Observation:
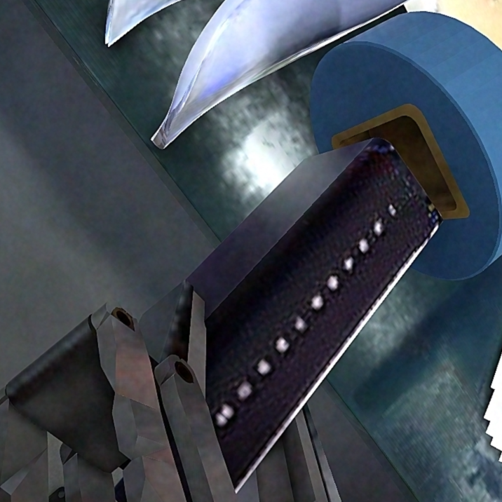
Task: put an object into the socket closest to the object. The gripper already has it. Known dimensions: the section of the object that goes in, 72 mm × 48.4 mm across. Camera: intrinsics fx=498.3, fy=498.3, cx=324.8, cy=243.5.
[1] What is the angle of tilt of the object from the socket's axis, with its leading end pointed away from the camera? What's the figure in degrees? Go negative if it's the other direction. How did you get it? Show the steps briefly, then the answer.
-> If it were straight, the object would be seen about 61° from end-on
It's seen about 60° from end-on
Its tail end leans 61 - 60 = 1° nearer to the camera, so its leading end points further from the camera
Answer: 1

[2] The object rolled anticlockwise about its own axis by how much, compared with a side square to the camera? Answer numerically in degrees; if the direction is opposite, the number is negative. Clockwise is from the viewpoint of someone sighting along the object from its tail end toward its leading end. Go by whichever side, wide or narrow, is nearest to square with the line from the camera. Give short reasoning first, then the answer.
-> Across its leading end, its midline runs from (339, 147) to (394, 222)
Square to the camera, that would run from (330, 153) to (404, 218)
So it's rolled about 22° clockwise
Answer: -22

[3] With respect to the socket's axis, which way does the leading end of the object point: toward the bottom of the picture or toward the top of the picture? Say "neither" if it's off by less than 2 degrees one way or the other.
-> Up

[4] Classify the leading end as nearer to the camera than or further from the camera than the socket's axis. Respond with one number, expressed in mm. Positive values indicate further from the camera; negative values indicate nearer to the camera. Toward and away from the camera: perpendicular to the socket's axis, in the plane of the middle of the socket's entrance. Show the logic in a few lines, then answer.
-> Leading end at (367, 186), socket at (391, 172)
Gap along the axis ≈ 21.0 mm
Pushed straight in, it lands at (399, 165)
Its miss has a component of 10.8 px nearer to the camera
Scale that way ≈ 1.1 px/mm
Offset = 10.8 / 1.1 = 9.8 mm
Answer: -9.8

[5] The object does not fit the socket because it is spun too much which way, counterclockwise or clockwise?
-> clockwise

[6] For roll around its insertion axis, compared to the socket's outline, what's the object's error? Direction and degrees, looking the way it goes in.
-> Clockwise 4°
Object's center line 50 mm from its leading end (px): (302, 260)
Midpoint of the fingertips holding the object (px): (228, 356)
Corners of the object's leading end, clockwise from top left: (301, 159), (387, 132), (446, 219), (353, 224)
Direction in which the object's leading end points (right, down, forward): [0.61, -0.70, 0.38]
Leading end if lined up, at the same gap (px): (360, 193)
